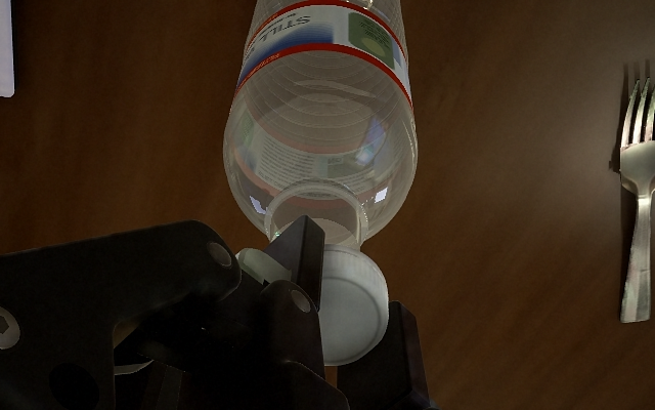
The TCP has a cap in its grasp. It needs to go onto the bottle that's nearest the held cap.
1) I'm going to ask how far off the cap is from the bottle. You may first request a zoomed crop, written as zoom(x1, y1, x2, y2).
zoom(220, 150, 450, 380)
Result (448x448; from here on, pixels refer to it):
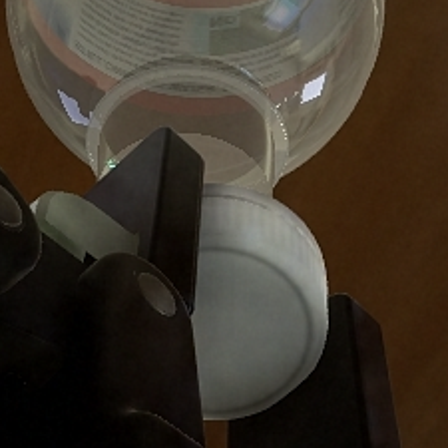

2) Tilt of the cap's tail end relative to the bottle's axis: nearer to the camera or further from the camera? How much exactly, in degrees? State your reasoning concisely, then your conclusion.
Leading end at (213, 281)
10 mm back along its center line: (212, 324)
If it were straight, that would be at (212, 340)
The difference has a component of 13.9 px nearer to the camera
At about 5.48 px/mm, that's 13.9 / 5.48 = 2.5 mm
Its tail end leans asin(2.5 / 10) = 14° that way, so its leading end points further from the camera
So: 14° nearer

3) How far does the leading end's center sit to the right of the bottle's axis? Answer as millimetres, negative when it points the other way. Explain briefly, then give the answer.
Leading end at (213, 281), bottle at (184, 199)
Gap along the axis ≈ 16.8 mm
Pushed straight on, it lands at (216, 192)
Its miss has a component of 32.3 px to the right
Scale that way ≈ 7.19 px/mm
Offset = 32.3 / 7.19 = 4.5 mm
So: +4.5

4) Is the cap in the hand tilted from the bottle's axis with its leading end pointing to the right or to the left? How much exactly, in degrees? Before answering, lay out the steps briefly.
Leading end at (213, 281)
10 mm back along its center line: (212, 324)
If it were straight, that would be at (212, 340)
The difference has a component of 0.0 px to the right
At about 8.17 px/mm, that's 0.0 / 8.17 = 0.0 mm
Its tail end leans asin(0.0 / 10) = 0° that way
So: 0°

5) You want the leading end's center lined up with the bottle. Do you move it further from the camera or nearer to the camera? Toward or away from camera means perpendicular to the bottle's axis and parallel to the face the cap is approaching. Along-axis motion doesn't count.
further

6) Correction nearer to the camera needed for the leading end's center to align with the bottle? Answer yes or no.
no

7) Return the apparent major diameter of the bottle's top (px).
177

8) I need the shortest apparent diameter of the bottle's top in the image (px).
130

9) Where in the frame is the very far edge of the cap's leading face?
(209, 373)

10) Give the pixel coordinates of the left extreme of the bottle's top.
(94, 195)

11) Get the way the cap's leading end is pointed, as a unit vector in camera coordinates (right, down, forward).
[0.02, -0.41, 0.91]

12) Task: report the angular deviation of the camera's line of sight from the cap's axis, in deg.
32
